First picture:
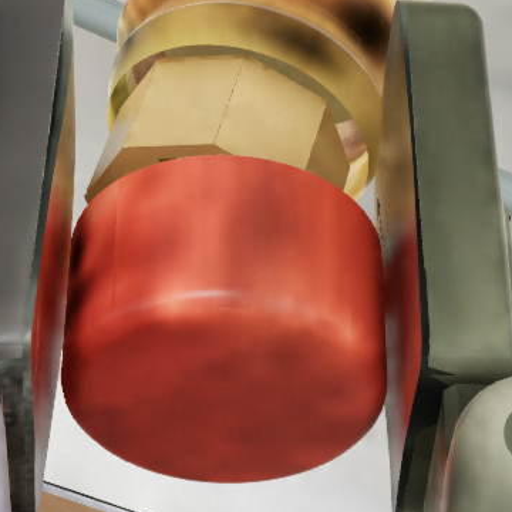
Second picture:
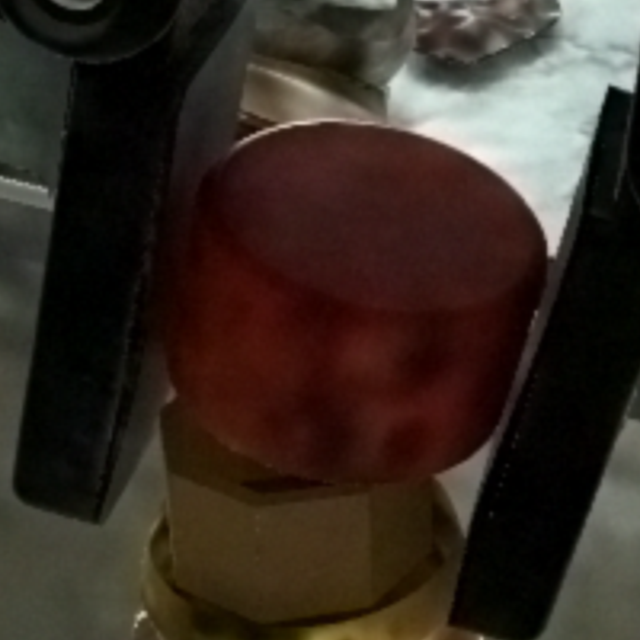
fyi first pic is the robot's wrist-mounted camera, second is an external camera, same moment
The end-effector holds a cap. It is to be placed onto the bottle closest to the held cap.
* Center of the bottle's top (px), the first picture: (205, 227)
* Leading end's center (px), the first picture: (227, 255)
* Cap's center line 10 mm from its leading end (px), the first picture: (223, 360)
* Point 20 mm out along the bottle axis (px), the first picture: (135, 424)
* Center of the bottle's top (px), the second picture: (296, 424)
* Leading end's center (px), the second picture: (338, 370)
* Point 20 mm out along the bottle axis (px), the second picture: (285, 178)
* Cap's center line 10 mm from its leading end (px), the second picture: (365, 257)
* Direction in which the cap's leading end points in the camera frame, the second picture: [-0.29, 0.81, 0.52]
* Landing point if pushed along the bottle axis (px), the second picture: (339, 413)
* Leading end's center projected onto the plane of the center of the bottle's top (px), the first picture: (239, 220)
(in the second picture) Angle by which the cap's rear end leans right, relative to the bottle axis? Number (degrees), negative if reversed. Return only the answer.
12
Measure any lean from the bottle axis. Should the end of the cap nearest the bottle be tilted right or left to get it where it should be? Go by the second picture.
right
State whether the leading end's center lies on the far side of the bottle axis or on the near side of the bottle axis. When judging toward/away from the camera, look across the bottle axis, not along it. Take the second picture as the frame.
Far side
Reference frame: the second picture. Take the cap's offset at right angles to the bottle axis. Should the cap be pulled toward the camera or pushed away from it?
pulled
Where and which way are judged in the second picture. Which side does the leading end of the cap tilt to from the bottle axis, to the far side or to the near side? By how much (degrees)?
5° to the far side
